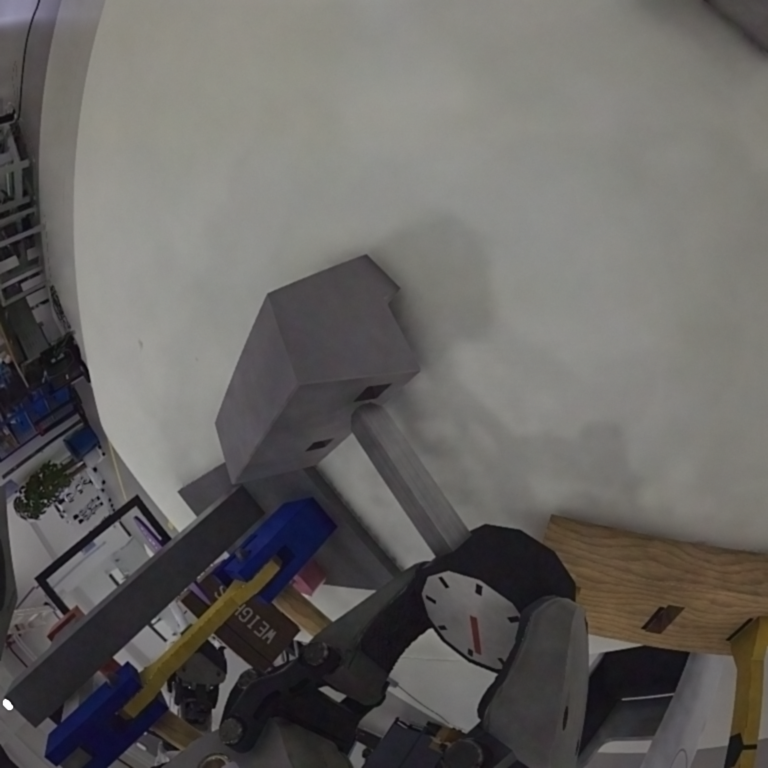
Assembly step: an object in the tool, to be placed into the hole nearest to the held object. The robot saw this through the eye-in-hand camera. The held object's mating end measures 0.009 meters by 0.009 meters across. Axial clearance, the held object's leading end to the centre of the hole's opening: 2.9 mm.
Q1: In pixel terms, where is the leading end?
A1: (360, 407)

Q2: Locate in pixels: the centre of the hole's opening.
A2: (372, 392)

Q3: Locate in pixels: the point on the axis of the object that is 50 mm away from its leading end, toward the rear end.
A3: (454, 546)

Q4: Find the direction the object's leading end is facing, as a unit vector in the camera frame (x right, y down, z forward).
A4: [-0.55, -0.79, 0.28]

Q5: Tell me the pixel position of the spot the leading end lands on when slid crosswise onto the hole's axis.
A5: (376, 401)

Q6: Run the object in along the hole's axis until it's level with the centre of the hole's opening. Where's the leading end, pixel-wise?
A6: (356, 399)

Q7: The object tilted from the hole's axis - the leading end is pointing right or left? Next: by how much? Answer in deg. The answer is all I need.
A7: Left, 10°

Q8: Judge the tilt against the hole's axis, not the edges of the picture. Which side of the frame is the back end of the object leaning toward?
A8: Right

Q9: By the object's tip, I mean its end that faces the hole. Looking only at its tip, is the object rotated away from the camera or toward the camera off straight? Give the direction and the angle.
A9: Toward the camera, 2°

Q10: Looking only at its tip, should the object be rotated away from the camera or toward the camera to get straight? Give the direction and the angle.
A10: Away from the camera, 2°
